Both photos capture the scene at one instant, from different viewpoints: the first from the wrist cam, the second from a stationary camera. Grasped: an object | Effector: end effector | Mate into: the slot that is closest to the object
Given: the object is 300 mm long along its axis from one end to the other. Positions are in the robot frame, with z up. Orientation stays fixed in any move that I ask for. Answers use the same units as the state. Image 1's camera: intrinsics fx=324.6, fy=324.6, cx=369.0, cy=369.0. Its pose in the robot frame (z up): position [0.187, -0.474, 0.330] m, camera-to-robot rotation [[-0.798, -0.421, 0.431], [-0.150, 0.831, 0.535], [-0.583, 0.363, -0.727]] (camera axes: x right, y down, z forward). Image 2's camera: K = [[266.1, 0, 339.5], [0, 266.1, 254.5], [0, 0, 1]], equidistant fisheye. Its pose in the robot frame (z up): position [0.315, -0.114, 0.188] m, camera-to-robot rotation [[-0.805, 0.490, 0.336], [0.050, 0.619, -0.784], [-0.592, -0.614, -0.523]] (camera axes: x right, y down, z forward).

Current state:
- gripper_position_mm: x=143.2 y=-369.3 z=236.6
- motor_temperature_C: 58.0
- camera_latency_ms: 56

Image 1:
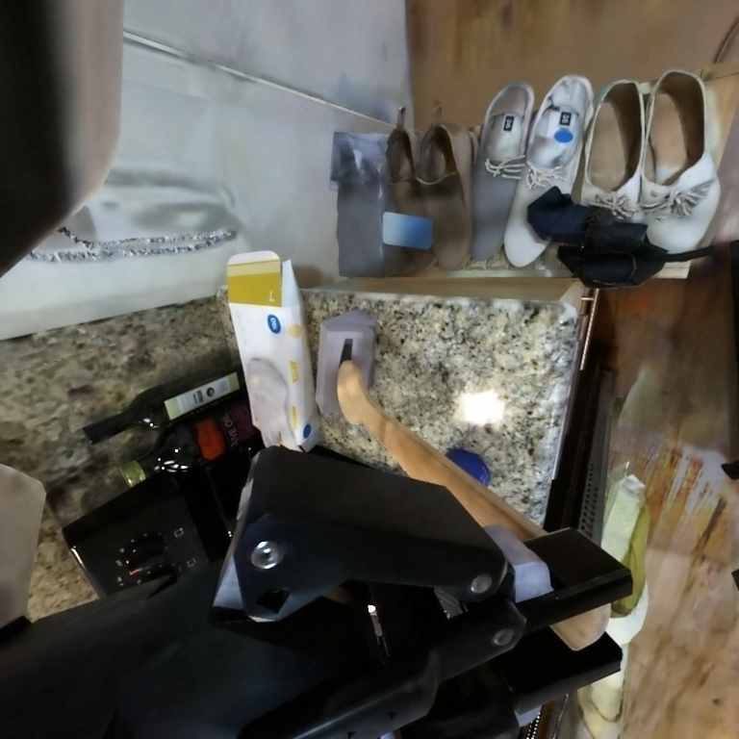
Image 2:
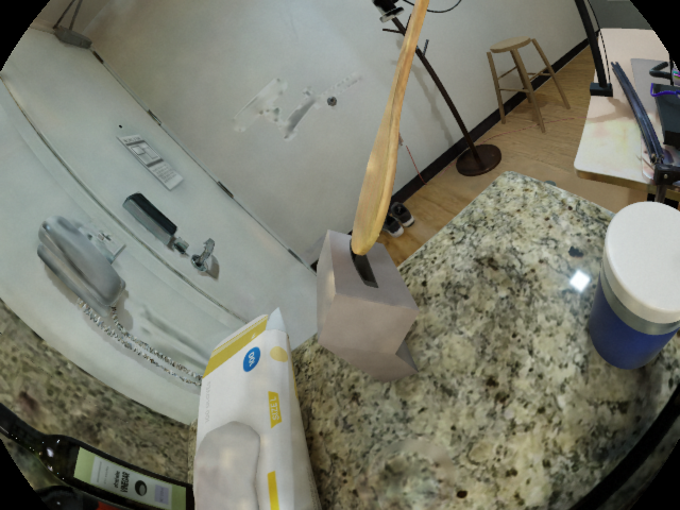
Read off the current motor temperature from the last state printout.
58.0 C
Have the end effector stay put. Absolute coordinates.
x=143.2 y=-369.3 z=236.6
